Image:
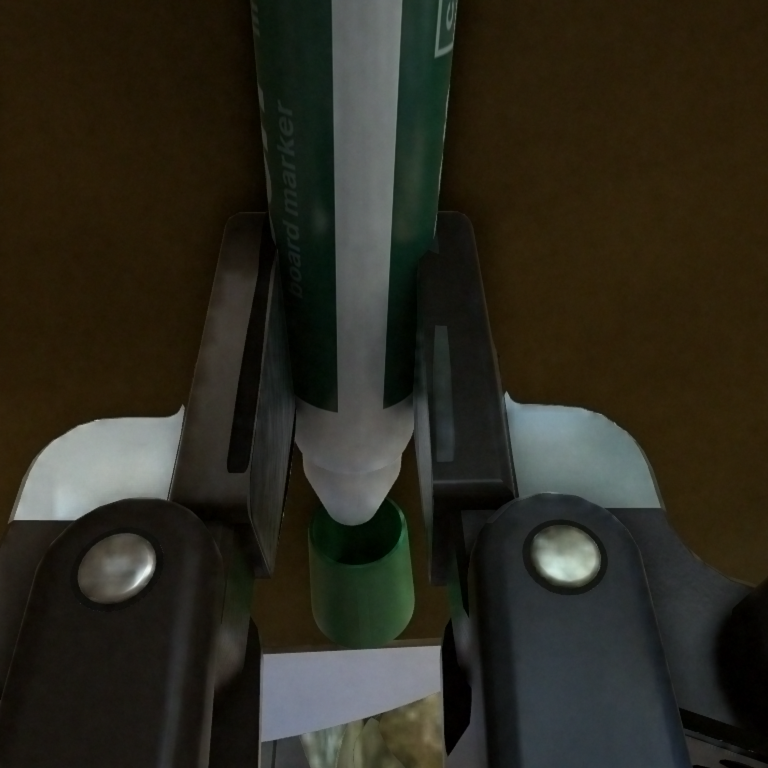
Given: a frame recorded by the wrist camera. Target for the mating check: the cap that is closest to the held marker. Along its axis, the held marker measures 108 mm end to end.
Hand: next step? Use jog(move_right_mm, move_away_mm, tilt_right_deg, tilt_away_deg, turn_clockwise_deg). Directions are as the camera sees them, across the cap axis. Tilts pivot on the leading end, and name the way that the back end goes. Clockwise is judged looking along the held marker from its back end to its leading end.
jog(0.6, -0.2, -3, 0, 0)
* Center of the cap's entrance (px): [357, 526]
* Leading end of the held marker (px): [352, 504]
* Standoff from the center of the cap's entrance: 5.4 mm
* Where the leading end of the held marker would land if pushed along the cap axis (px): [353, 525]
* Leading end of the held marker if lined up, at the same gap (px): [355, 505]
